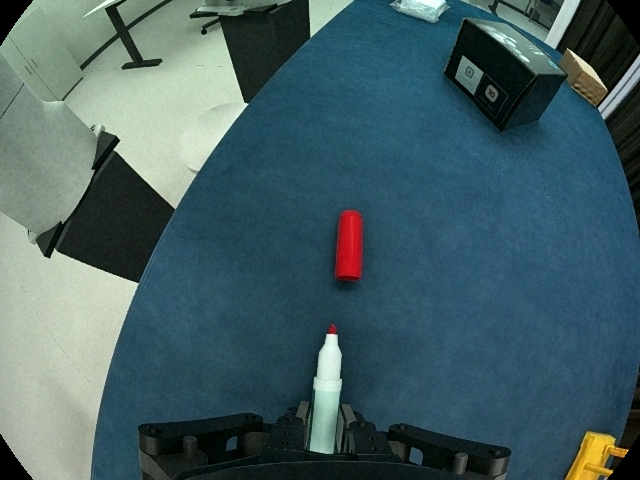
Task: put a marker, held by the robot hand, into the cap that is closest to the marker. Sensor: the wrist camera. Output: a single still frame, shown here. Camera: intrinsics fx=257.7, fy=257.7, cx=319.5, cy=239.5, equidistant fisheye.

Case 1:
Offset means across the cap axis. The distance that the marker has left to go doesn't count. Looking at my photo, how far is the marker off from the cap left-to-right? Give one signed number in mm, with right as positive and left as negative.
-7.5 mm
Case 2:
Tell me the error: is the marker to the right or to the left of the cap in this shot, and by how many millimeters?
To the left, 7.5 millimeters
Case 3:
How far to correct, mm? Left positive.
-7.5 mm
